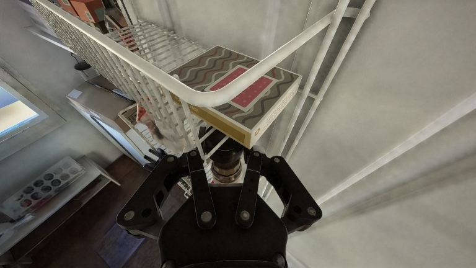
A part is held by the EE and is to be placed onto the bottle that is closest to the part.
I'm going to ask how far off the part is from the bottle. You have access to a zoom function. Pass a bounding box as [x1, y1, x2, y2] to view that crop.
[180, 90, 280, 190]
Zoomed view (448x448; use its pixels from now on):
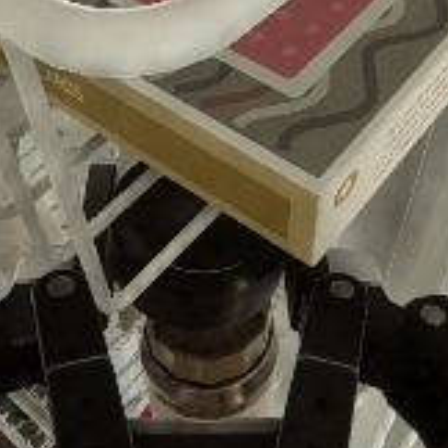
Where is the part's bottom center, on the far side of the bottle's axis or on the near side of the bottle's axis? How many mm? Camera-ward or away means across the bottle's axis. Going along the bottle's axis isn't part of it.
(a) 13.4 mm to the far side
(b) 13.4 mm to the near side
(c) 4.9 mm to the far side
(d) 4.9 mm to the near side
d
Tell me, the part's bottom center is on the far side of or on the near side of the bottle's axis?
Near side
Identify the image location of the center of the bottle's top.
[207, 301]
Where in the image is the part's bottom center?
[198, 254]
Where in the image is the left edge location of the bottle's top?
[141, 307]
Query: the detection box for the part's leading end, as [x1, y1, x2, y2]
[112, 186, 282, 332]
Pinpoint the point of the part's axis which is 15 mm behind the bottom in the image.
[200, 219]
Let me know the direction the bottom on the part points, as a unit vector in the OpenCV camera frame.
[-0.10, 0.61, 0.78]
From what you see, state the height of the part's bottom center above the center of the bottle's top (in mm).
32.9 mm
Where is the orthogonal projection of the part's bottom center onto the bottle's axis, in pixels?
[202, 238]
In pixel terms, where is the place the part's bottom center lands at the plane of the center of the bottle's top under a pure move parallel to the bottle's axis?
[203, 316]
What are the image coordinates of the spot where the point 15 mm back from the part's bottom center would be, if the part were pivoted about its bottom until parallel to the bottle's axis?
[195, 219]
